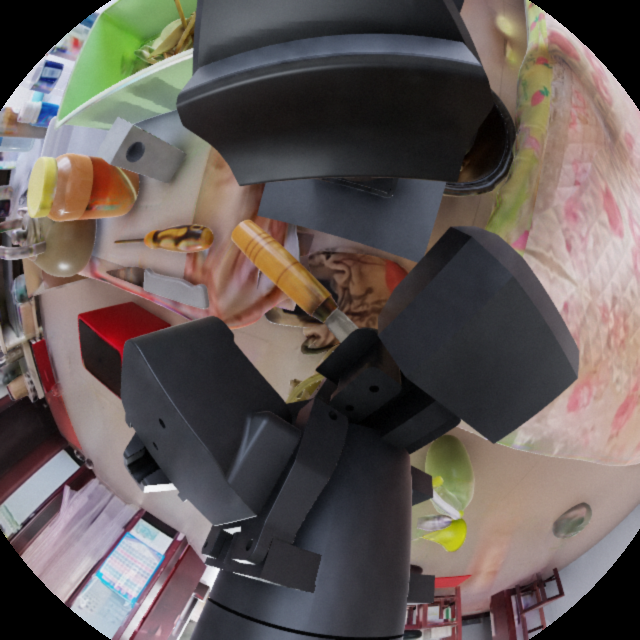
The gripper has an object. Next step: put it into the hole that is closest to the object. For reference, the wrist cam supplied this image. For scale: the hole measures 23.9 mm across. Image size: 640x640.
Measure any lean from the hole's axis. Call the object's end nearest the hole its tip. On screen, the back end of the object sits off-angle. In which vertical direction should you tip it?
Up
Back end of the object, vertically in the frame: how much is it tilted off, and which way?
5°, down
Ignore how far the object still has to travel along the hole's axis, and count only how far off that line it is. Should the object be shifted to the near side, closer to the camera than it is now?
No
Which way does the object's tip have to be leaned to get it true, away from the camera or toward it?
Toward
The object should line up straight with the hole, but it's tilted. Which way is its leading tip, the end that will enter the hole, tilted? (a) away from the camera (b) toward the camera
a
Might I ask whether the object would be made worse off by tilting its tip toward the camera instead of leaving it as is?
No
